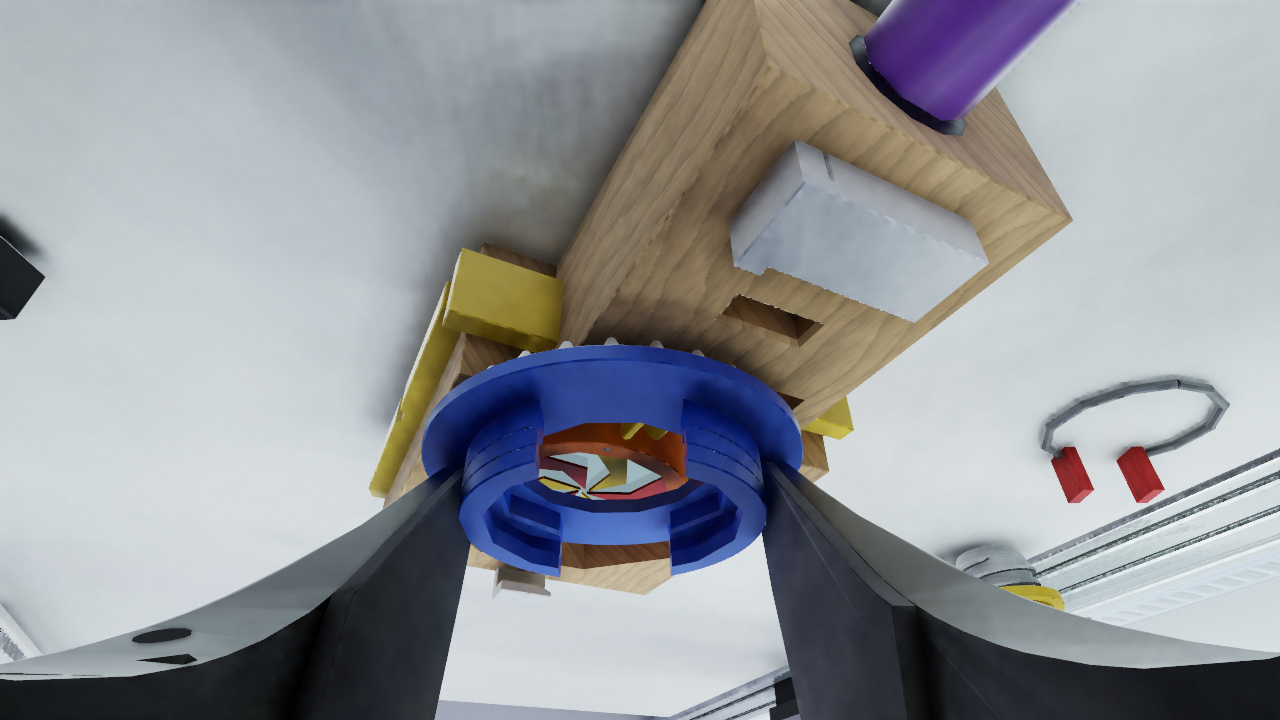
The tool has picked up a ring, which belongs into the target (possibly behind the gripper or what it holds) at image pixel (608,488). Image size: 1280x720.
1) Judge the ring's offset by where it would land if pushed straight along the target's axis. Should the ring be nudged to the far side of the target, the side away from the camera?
Yes

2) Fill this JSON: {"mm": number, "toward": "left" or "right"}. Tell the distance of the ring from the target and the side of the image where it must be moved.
{"mm": 1.2, "toward": "left"}

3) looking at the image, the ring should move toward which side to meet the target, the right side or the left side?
the left side

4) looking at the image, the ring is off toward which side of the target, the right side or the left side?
the right side
